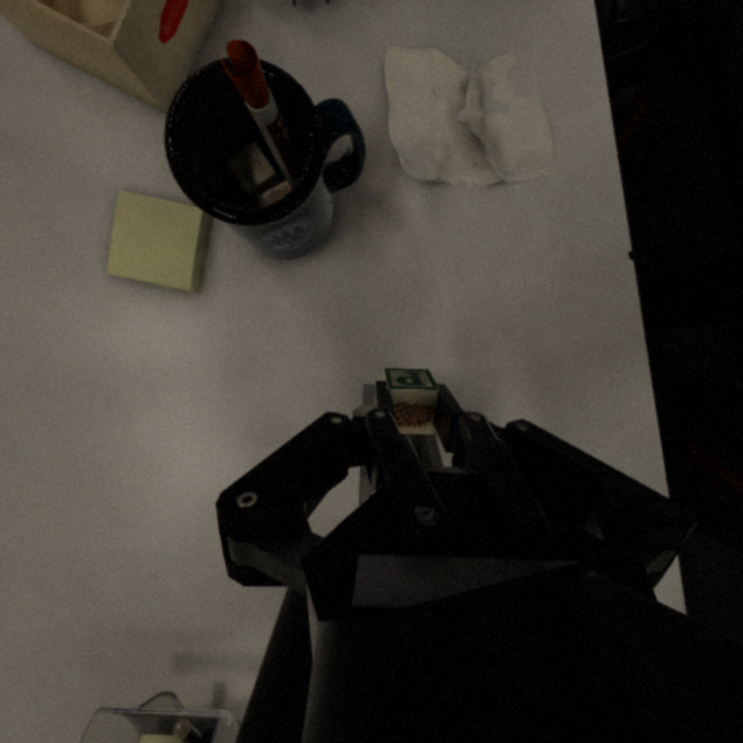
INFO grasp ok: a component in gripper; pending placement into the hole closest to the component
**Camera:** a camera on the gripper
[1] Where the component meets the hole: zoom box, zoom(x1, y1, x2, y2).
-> zoom(320, 350, 460, 490)
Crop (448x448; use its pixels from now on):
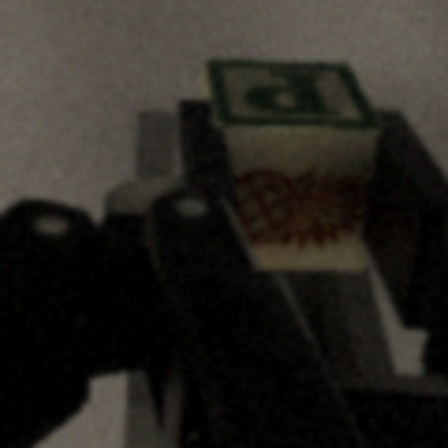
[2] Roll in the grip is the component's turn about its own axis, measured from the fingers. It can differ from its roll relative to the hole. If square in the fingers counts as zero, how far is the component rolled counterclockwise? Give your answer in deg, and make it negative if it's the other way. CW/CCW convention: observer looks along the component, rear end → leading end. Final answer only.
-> 0
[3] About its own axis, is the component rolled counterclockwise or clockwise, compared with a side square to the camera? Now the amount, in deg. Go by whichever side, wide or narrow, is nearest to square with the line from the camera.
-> 11° counterclockwise
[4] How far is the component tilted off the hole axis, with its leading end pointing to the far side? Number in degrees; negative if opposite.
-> -8
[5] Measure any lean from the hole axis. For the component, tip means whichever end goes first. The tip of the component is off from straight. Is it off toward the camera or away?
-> toward
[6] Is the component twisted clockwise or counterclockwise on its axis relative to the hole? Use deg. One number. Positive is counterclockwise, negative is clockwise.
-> 1
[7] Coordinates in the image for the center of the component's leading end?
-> (272, 228)
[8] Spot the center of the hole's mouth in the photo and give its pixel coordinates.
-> (264, 309)
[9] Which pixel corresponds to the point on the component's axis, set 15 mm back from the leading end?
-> (280, 160)
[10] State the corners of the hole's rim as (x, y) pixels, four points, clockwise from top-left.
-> (180, 251), (332, 256), (360, 375), (184, 370)
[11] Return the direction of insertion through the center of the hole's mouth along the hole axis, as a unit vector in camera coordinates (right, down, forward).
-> [-0.05, 0.86, 0.51]
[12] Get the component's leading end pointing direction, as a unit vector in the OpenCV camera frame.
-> [-0.05, 0.92, 0.39]
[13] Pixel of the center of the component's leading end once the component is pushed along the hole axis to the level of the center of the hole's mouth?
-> (262, 306)
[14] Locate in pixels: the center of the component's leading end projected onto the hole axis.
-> (275, 231)
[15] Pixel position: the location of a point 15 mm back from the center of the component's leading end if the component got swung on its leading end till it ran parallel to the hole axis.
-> (281, 166)
